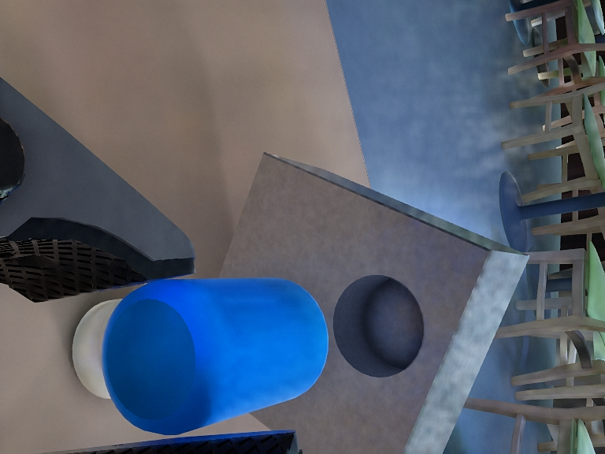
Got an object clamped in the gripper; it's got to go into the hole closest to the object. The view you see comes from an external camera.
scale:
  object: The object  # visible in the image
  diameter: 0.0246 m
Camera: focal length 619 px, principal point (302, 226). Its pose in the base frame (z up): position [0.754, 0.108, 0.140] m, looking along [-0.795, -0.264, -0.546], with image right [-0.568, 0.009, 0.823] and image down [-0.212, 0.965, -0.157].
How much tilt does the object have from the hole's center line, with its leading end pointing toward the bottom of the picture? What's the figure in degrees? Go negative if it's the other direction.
-1
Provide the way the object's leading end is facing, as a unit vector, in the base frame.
[-0.98, -0.16, -0.08]
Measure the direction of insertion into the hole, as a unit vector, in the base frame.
[-0.99, -0.14, 0.00]
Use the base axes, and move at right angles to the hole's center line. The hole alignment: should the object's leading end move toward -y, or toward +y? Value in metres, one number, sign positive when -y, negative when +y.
0.000
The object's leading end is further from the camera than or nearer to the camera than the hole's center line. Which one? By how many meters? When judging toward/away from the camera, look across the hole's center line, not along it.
0.003 m further
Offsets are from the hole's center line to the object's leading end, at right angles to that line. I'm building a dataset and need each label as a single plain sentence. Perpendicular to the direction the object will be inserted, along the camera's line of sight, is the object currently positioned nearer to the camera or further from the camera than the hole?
It is positioned further from the camera.
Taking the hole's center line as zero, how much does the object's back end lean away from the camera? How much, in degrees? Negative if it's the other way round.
-4
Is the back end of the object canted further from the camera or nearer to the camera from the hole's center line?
nearer
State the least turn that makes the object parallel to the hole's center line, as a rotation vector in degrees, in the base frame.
[-1, 4, -1]
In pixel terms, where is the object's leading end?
(274, 338)
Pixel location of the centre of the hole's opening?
(376, 325)
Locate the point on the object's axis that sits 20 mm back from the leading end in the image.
(213, 348)
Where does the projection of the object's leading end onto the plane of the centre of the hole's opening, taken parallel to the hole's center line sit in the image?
(364, 328)
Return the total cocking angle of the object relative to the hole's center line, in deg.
5
